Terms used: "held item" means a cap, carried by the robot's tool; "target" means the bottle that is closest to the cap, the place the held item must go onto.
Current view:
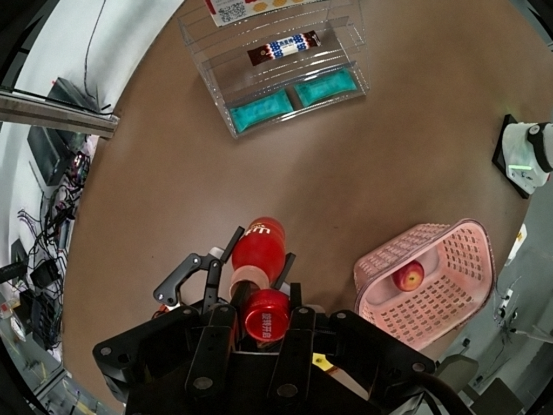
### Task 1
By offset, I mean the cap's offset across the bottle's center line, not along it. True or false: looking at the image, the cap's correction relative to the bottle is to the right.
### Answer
False
